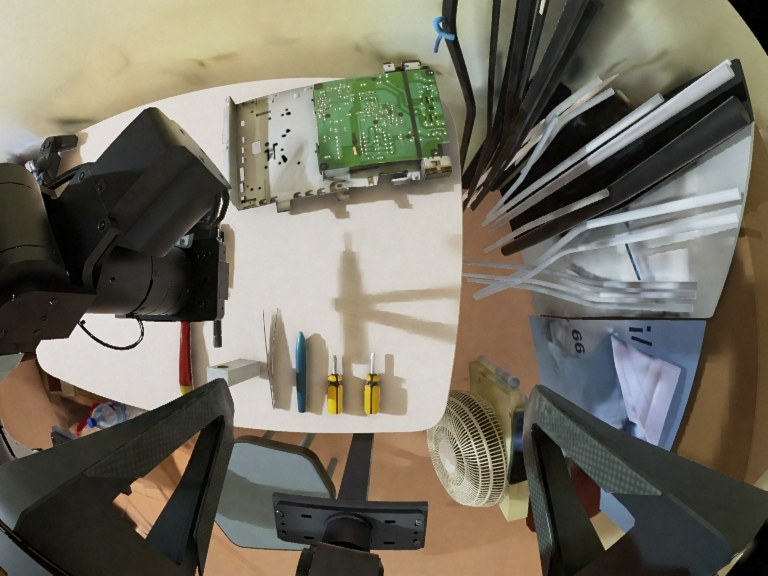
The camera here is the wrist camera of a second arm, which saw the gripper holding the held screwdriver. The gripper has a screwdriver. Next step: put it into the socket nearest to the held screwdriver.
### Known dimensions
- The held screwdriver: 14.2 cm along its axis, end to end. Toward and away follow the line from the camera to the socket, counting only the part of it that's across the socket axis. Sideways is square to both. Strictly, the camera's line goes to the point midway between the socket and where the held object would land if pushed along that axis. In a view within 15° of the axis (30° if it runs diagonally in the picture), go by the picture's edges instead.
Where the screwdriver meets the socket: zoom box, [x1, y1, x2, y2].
[190, 290, 290, 390]
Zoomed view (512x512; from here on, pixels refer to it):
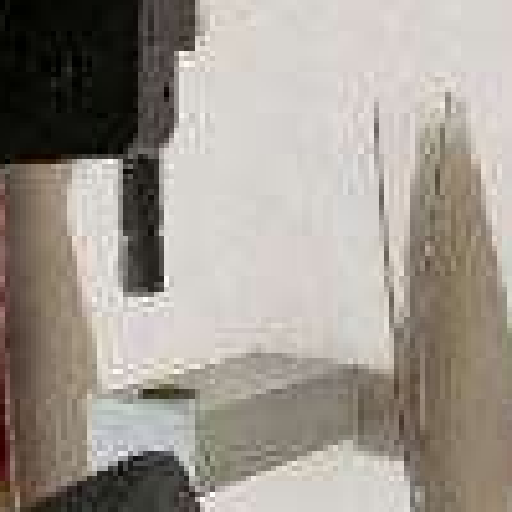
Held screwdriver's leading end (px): (142, 293)
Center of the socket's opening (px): (170, 393)
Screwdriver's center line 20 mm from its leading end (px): (139, 199)
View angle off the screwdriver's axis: 83°
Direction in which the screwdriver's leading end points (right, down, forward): [0.01, 1.00, -0.05]
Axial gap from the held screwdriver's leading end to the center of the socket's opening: 23.0 mm
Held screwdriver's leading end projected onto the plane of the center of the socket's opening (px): (144, 399)
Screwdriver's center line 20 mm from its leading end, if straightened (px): (141, 199)
